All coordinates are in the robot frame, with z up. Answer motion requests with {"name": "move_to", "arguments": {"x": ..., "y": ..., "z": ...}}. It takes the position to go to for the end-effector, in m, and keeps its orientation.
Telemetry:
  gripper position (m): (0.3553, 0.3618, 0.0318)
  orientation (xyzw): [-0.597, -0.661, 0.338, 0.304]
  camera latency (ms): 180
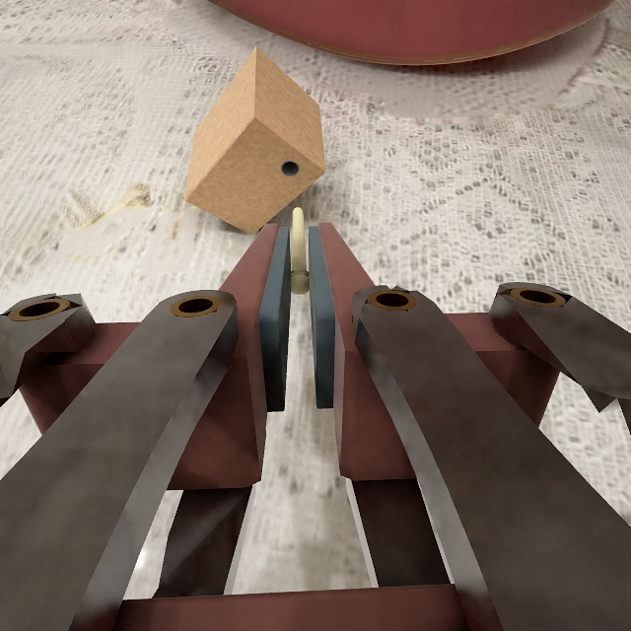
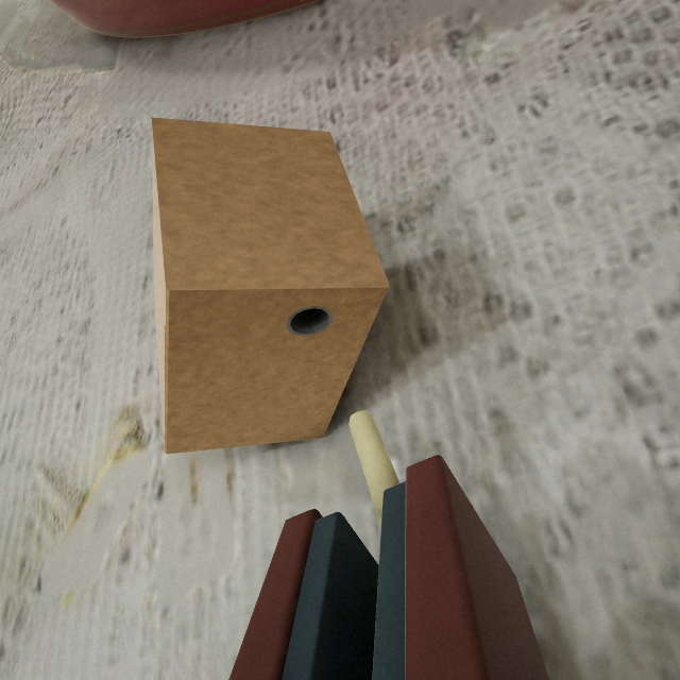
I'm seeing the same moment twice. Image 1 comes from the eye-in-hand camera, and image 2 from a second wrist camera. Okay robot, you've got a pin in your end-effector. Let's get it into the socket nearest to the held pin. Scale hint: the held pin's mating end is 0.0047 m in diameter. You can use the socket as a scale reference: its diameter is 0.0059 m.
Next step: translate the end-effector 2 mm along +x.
{"name": "move_to", "arguments": {"x": 0.3573, "y": 0.3618, "z": 0.0318}}
